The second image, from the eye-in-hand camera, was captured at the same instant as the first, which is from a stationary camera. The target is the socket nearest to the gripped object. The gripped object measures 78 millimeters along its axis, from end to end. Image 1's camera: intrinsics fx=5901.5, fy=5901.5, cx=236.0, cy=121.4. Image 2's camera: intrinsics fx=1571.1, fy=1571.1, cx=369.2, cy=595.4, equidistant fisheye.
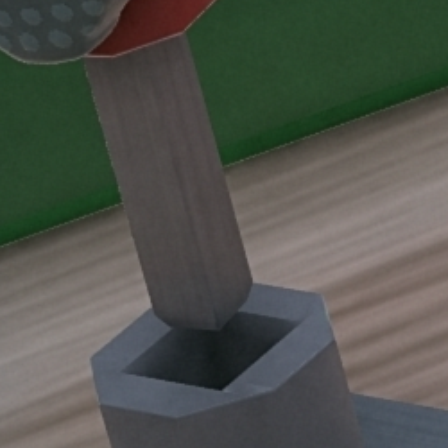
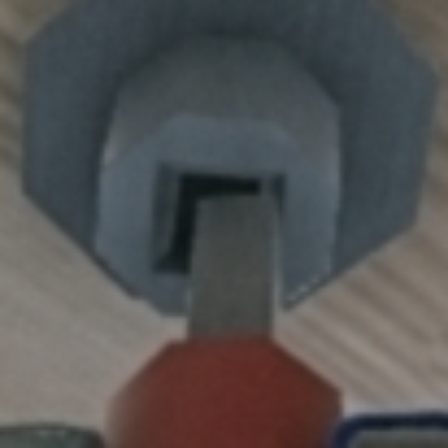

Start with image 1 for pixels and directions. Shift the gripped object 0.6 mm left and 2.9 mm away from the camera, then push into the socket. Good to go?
Not yet. That move goes the wrong way. Twist the gripped object 9 degrees clockwise, as seen from its back end. Shift the gripped object 0.6 mm left and 2.9 mm towards the camera. Then slide it straight in.
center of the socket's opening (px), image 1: (211,347)
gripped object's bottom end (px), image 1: (208,315)
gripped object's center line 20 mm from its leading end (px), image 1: (160,139)
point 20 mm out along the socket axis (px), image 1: (161,172)
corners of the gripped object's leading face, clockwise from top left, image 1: (195,294), (256,298), (222,336), (160,332)
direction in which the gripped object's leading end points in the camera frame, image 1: [0.23, 0.87, 0.44]
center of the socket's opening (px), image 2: (216,223)
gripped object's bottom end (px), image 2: (240,221)
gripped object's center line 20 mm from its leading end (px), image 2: (233,332)
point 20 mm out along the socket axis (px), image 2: (205,331)
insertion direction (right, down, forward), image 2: [-0.03, -0.68, 0.73]
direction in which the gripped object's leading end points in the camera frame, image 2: [-0.04, -0.69, 0.73]
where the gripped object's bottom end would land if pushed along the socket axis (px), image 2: (241,211)
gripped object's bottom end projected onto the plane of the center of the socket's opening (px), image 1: (213,332)
